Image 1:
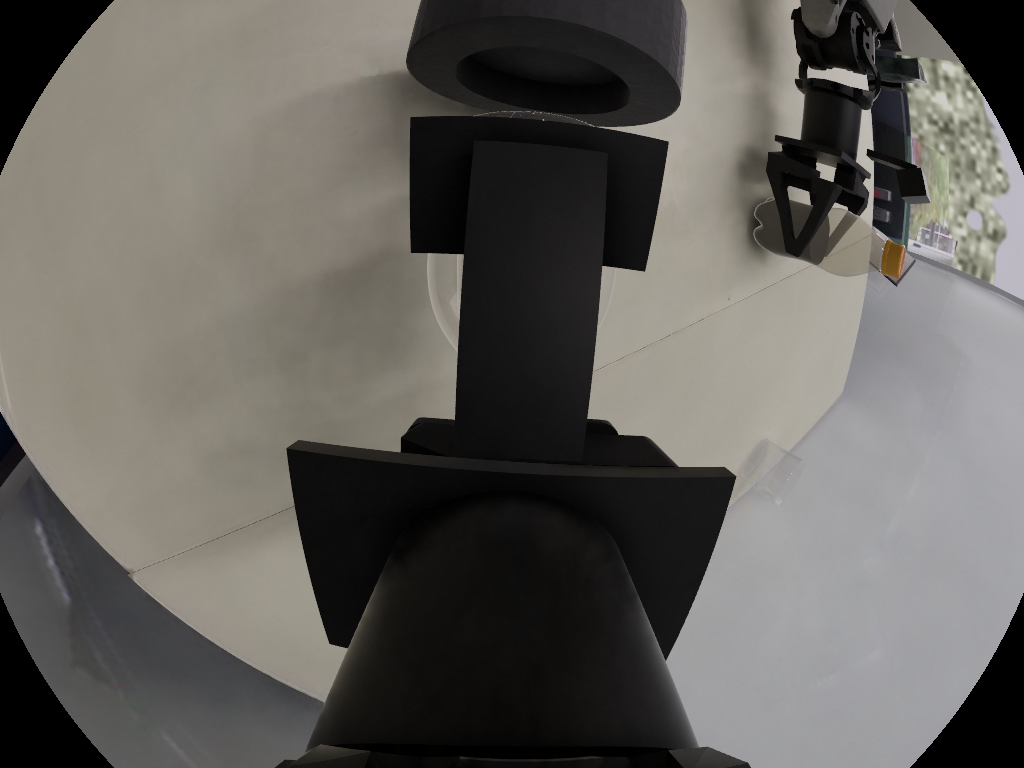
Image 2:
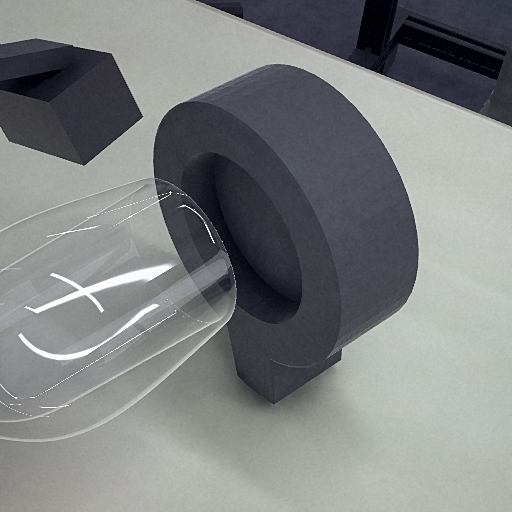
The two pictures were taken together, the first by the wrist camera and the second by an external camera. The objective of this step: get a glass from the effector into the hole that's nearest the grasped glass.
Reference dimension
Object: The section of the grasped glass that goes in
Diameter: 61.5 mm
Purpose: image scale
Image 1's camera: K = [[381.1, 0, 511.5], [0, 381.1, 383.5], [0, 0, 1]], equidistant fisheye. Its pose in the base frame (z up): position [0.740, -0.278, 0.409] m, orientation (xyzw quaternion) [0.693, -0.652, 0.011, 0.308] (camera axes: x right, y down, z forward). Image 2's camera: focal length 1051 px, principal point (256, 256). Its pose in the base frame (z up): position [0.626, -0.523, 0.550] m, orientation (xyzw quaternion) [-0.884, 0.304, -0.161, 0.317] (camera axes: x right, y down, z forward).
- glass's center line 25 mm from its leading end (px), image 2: (123, 286)
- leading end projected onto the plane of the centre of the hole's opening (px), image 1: (541, 79)
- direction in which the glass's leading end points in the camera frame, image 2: [0.72, -0.44, 0.54]
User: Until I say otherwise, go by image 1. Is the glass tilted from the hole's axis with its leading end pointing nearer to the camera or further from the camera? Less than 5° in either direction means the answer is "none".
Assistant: none
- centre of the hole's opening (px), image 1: (542, 85)
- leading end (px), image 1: (532, 134)
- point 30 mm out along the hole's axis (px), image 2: (170, 277)
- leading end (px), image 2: (180, 253)
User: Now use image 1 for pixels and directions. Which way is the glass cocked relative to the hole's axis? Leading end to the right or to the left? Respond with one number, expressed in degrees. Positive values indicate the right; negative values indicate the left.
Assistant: -5
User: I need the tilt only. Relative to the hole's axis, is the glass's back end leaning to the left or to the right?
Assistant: right
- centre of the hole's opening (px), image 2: (238, 239)
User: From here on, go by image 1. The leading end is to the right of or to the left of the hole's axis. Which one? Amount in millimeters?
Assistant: 1 mm left
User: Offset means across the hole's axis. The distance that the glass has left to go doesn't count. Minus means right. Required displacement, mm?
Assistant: -1 mm
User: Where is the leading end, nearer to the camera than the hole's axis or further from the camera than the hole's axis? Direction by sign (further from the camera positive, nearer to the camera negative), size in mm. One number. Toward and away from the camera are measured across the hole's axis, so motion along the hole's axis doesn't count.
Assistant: -6
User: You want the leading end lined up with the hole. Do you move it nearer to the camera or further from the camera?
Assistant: further
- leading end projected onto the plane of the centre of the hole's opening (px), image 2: (233, 224)
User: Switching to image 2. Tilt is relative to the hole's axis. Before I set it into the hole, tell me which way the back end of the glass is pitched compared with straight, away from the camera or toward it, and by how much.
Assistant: Toward the camera by 5°
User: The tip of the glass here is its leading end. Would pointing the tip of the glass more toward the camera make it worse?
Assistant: No
